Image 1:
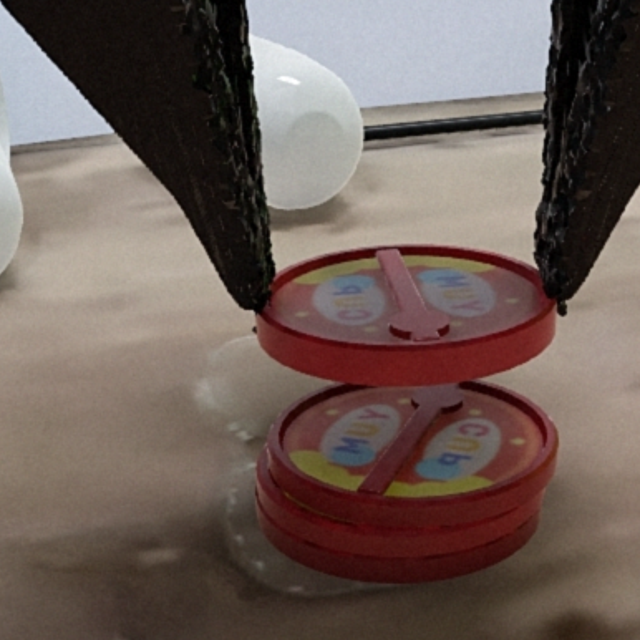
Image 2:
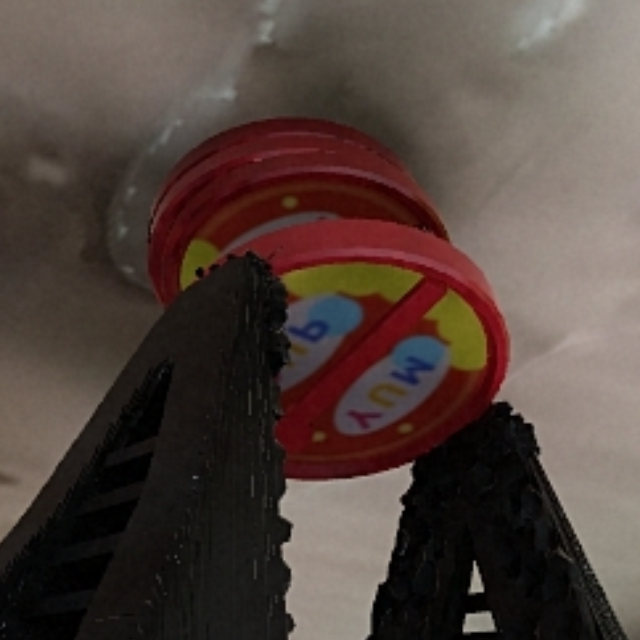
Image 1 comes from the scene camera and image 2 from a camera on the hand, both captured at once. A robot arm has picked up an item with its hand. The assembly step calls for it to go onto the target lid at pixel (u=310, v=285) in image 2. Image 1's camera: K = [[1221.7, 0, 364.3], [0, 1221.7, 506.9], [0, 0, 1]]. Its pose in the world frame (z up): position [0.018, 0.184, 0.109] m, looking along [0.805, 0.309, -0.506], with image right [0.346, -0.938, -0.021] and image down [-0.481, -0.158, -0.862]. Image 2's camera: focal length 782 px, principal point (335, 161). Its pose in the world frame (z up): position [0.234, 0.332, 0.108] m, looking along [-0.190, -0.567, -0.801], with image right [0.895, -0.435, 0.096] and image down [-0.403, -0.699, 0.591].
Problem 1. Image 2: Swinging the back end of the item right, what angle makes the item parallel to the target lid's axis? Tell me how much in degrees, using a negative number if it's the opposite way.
0
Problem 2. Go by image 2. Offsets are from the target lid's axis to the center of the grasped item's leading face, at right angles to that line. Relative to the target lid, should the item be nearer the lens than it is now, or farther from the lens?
Farther
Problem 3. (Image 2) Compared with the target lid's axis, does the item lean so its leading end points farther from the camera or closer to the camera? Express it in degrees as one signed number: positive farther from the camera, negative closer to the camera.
+1
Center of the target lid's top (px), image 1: (412, 430)
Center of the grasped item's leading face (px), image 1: (405, 325)
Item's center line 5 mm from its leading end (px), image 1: (405, 297)
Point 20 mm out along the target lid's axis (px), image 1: (412, 320)
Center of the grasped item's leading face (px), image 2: (335, 347)
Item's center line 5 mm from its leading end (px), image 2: (338, 374)
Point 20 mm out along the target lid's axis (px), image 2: (319, 381)
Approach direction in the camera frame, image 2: [-0.10, -0.59, 0.80]
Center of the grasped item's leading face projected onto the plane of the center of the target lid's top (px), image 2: (325, 267)
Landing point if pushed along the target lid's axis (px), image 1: (406, 417)
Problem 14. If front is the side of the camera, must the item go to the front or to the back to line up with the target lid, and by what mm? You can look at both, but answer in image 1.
To the front, 4.8 mm.
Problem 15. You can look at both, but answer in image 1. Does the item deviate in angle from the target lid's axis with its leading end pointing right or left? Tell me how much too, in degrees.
Right, 1°
